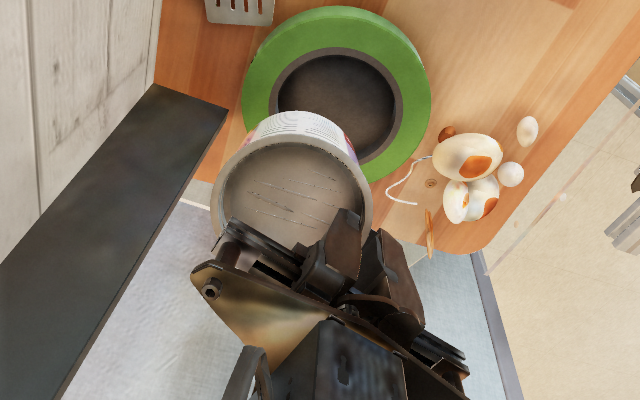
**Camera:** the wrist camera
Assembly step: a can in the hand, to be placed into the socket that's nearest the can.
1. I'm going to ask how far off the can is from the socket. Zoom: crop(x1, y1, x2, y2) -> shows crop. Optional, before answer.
crop(100, 0, 470, 370)
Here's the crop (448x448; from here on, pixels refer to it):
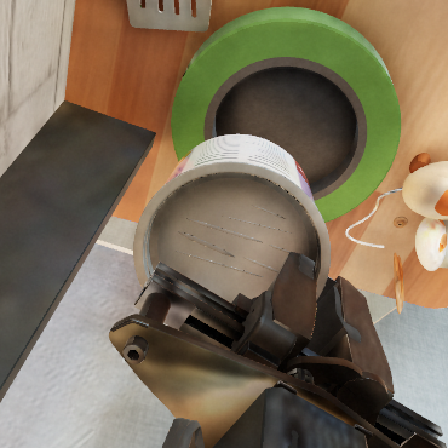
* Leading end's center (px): x=238, y=208
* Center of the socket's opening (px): x=284, y=138
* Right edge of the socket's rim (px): x=357, y=145
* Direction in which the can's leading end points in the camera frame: [-0.01, -0.37, 0.93]
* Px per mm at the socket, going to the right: 2.2
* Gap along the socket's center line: 34 mm
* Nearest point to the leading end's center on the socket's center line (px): x=283, y=177
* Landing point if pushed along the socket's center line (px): x=244, y=167
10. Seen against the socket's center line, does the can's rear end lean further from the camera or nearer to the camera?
Nearer
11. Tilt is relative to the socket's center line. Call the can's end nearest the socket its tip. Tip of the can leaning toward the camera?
No
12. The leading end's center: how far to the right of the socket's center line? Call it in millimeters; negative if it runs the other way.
-17
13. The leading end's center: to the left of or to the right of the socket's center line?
Left
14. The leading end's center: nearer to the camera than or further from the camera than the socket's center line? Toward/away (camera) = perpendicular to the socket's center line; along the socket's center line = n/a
Further
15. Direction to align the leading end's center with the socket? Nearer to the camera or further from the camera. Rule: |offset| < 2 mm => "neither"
Nearer
